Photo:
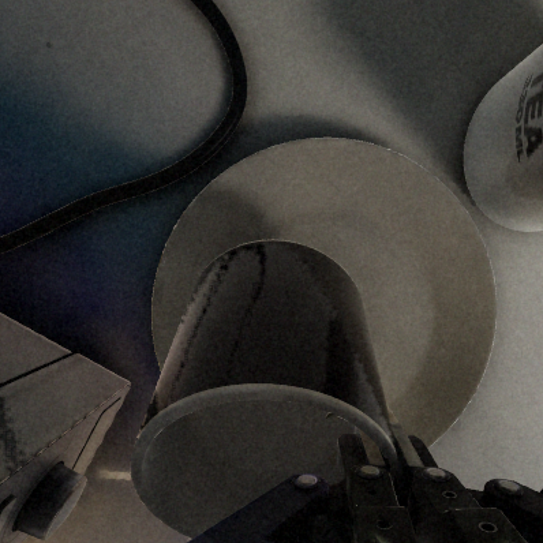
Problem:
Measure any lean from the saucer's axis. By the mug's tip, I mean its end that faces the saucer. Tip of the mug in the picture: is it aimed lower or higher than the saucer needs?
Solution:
higher

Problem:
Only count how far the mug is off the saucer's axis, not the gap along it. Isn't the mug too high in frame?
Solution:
Yes

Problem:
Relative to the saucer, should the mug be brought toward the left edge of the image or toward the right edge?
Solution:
It should be brought toward the right edge.

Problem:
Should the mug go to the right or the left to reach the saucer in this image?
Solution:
The right
